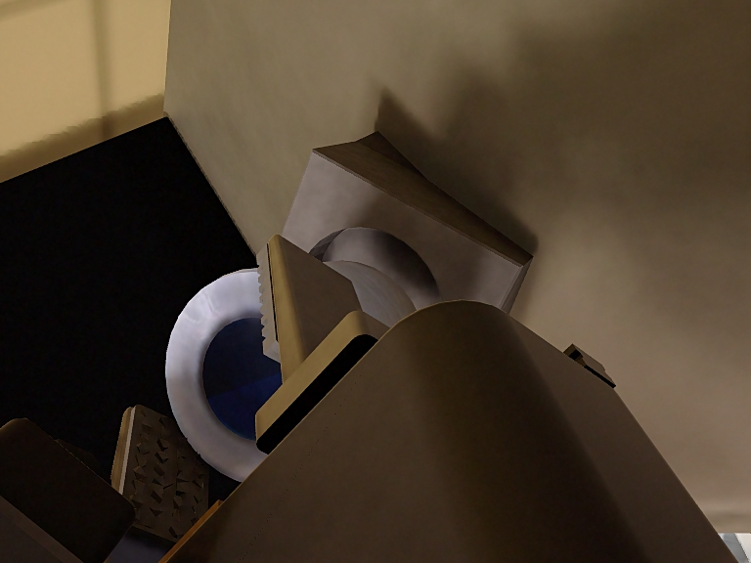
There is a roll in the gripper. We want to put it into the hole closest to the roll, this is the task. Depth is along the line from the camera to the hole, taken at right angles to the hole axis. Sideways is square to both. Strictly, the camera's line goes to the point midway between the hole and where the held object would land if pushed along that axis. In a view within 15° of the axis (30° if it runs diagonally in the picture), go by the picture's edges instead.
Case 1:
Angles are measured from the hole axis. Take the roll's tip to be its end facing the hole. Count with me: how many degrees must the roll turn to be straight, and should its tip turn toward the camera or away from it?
9.4 degrees, toward the camera.

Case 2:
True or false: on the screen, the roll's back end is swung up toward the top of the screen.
True

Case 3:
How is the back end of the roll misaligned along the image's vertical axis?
Tilted up

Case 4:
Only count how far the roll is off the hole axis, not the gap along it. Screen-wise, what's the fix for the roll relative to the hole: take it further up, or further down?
Take it further up on the screen.

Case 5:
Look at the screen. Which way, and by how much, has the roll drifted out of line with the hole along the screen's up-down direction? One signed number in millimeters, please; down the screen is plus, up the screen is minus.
+7.0 mm

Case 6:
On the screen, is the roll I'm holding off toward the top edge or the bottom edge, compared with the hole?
bottom
